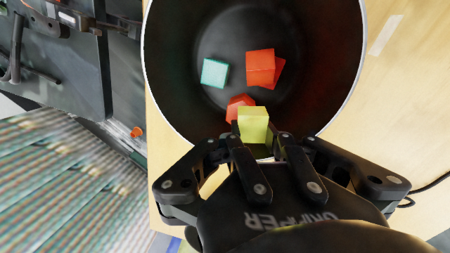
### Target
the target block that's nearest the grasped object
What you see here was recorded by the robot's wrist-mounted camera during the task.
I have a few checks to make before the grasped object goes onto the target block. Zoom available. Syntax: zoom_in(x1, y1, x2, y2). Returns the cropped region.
zoom_in(180, 60, 280, 160)
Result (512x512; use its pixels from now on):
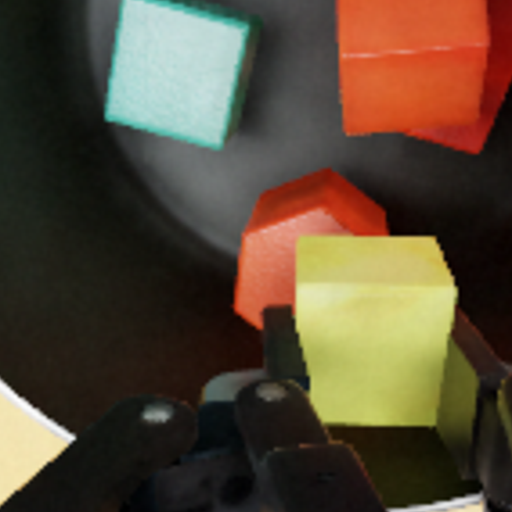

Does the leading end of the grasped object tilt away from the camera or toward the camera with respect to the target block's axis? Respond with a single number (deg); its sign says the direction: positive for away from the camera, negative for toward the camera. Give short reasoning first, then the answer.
If it were straight, the grasped object would be seen about 23° from end-on
It's seen about 26° from end-on
Its back end leans 26 - 23 = 3° away from the camera, so its leading end points toward the camera
So: -3

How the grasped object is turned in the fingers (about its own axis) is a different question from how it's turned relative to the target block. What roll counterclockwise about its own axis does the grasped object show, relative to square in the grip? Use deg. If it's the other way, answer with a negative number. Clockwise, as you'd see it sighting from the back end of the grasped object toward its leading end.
0

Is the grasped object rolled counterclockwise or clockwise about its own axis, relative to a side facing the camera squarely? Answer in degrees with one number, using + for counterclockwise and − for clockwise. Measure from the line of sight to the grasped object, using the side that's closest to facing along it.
-12

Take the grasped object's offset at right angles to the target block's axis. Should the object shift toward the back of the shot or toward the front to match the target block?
Toward the back

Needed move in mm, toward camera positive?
-2.5 mm

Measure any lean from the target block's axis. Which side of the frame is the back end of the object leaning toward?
Right

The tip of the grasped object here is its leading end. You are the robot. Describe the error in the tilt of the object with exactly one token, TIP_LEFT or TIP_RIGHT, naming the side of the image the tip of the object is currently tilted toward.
TIP_LEFT

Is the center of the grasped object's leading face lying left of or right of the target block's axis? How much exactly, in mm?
12.7 mm right

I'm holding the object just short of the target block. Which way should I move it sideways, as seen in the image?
Left.
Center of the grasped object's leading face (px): [360, 300]
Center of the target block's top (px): [309, 285]
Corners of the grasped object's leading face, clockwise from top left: [297, 233], [435, 234], [419, 361], [294, 358]
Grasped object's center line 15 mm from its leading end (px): [365, 330]
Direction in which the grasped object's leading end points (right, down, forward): [0.08, -0.49, 0.87]
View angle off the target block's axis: 22°
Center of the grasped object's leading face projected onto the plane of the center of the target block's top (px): [360, 279]
